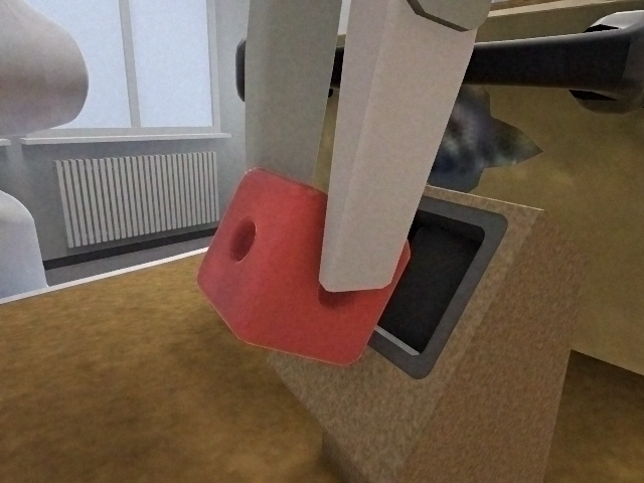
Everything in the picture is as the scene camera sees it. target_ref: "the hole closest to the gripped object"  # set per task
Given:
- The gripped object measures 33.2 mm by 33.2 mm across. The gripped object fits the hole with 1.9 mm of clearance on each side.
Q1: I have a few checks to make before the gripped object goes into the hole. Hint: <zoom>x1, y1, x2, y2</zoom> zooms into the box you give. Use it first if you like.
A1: <zoom>250, 100, 610, 460</zoom>
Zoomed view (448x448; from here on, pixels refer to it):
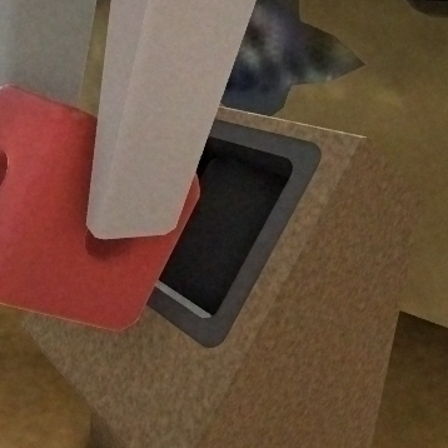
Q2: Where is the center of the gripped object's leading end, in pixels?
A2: (124, 228)
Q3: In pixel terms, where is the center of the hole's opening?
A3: (192, 213)
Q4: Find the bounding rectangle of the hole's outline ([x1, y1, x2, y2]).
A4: [109, 127, 298, 324]
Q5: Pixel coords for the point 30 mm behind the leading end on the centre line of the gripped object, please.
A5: (5, 181)
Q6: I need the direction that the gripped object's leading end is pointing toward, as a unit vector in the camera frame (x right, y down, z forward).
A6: [0.74, 0.34, 0.59]
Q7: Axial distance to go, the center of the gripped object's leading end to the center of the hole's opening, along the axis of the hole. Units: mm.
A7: 16 mm
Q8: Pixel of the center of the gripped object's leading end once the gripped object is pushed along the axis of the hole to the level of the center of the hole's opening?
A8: (171, 253)
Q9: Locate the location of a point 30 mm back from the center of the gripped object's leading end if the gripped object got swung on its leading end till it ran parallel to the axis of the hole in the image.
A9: (10, 168)
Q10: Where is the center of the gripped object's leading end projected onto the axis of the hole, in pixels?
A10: (147, 184)
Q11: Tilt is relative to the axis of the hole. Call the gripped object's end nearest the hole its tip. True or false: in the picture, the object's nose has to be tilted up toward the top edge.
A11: False
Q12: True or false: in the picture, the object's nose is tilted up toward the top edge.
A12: True
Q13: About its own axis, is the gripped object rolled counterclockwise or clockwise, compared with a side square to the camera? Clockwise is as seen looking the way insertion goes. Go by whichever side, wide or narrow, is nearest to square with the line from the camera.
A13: Clockwise
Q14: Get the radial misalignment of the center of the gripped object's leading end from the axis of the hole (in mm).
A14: 10 mm
